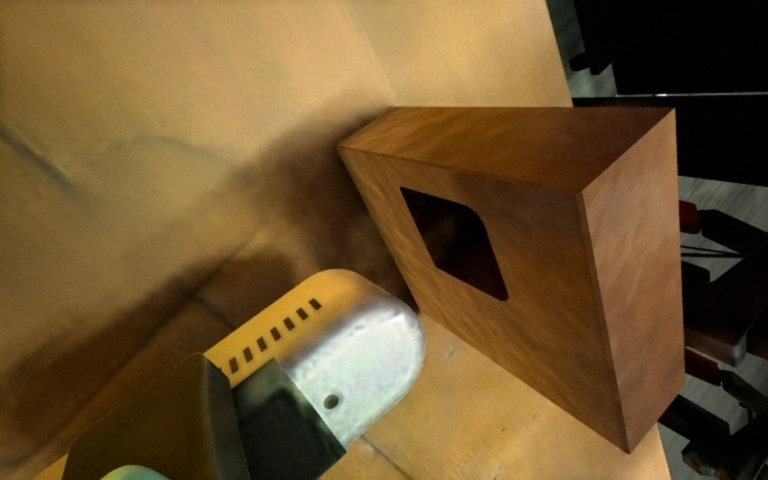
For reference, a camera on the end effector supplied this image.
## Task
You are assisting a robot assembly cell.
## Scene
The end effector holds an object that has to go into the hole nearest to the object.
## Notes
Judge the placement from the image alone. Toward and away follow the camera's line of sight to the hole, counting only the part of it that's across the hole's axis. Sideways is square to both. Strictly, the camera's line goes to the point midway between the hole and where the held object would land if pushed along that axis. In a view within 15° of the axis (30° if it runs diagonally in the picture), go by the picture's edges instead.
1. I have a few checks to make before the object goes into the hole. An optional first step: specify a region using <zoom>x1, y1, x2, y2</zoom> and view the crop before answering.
<zoom>190, 80, 590, 480</zoom>
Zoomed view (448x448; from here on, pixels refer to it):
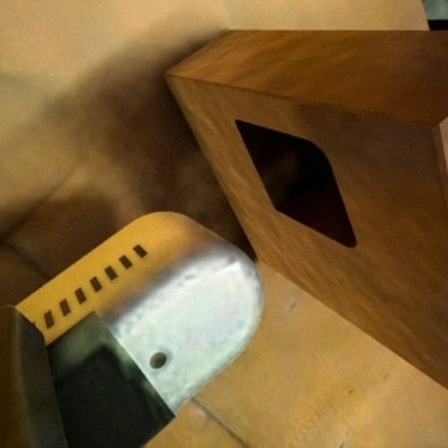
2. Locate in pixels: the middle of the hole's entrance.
(294, 183)
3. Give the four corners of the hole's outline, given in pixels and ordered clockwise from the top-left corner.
(232, 117), (323, 144), (361, 254), (274, 209)
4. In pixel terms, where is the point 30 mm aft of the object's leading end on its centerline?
(94, 357)
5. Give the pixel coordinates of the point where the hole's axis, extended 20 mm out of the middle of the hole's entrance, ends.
(217, 247)
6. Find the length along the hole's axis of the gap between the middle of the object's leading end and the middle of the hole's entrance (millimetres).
18 mm
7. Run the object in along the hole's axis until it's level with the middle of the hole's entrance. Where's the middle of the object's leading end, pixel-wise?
(296, 191)
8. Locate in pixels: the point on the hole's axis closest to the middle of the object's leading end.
(225, 240)
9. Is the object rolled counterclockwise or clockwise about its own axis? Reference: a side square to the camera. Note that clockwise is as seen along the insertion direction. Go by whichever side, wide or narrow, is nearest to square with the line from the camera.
clockwise
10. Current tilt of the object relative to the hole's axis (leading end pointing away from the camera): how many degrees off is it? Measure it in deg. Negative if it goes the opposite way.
0
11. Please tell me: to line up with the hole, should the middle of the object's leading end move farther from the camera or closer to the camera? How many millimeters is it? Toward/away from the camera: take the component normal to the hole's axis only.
closer, 2 mm
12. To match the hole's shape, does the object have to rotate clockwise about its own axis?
yes
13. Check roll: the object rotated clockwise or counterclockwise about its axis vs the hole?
counterclockwise
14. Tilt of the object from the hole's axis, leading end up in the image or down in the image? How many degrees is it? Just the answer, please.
down, 1°
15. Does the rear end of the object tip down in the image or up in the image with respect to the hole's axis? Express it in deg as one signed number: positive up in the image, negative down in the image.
1
